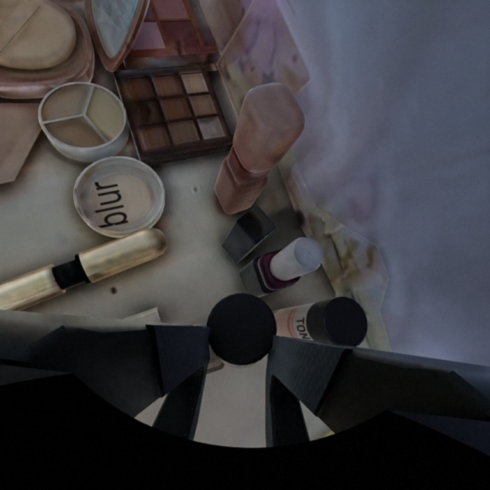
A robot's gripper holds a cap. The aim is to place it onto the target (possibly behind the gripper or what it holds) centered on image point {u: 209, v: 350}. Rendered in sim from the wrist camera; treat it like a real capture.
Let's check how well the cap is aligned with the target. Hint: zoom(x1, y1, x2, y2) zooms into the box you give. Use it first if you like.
zoom(180, 250, 340, 410)
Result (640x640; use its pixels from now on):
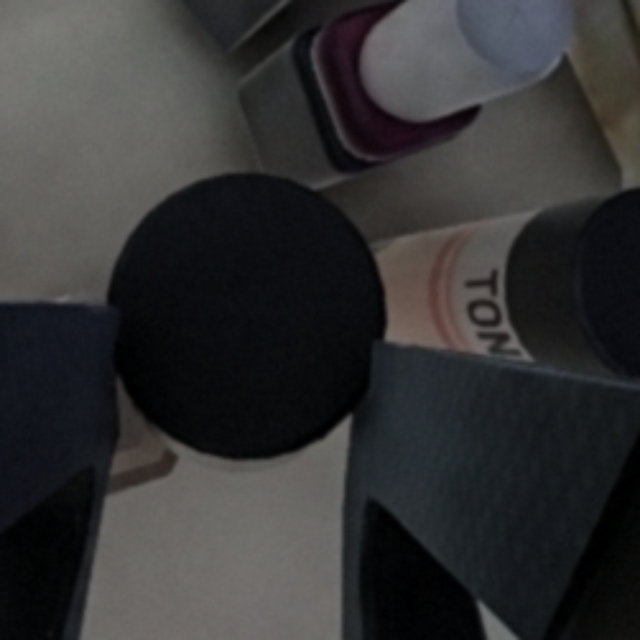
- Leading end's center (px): (240, 343)
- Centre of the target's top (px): (118, 401)
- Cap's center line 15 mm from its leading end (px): (246, 310)
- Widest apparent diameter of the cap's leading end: 251 px
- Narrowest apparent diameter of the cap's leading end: 241 px
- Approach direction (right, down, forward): [-0.25, 0.27, 0.93]
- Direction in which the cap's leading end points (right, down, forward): [-0.04, 0.43, 0.90]
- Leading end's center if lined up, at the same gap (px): (135, 408)
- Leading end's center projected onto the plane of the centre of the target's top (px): (215, 341)

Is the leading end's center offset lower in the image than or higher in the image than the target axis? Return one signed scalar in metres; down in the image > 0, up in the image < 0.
-0.0049

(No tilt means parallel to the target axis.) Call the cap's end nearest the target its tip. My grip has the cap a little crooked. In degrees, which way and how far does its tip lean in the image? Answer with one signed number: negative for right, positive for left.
-11.7°

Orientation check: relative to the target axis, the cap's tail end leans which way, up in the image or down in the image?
Up

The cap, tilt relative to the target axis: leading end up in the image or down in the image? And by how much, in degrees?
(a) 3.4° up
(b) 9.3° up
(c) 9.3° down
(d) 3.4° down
c
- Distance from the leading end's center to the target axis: 0.0099 m
